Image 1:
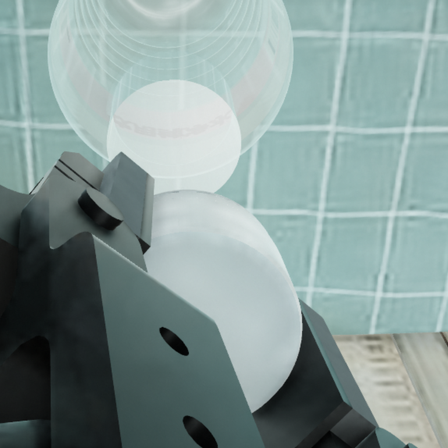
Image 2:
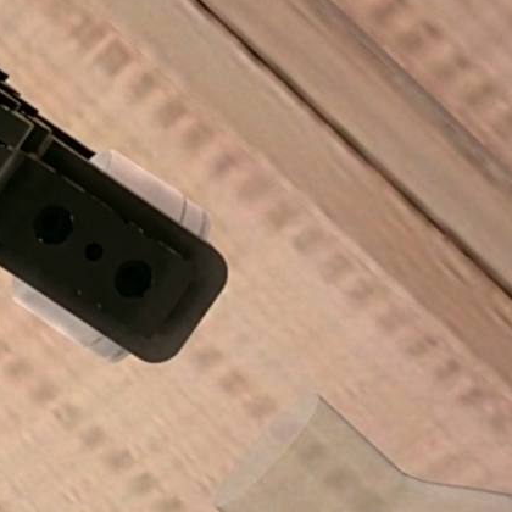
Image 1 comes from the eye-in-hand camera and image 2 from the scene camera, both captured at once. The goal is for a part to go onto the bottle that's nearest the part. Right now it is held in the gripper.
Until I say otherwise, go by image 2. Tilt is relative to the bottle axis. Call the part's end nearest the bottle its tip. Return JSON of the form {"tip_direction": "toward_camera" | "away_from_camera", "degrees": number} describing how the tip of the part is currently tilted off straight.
{"tip_direction": "away_from_camera", "degrees": 6}
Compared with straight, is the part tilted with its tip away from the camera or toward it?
It's tilted with its tip away from the camera.
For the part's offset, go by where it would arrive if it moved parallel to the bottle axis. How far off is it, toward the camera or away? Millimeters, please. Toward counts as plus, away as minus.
-7.9 mm
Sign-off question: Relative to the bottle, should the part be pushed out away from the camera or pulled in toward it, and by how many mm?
In toward the camera, 7.9 mm
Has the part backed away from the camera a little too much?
Yes
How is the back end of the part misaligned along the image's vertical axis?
Tilted down
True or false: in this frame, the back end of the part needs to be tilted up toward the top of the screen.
True
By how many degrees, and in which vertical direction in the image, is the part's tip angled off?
9° up
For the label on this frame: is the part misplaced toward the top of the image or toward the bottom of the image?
Top
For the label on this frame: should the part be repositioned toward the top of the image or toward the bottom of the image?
Bottom
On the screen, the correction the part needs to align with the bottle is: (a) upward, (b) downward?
(b) downward
